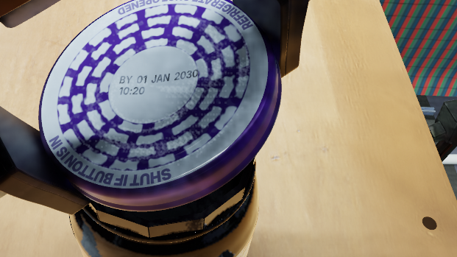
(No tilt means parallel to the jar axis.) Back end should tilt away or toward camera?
away
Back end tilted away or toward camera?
toward
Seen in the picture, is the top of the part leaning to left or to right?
left
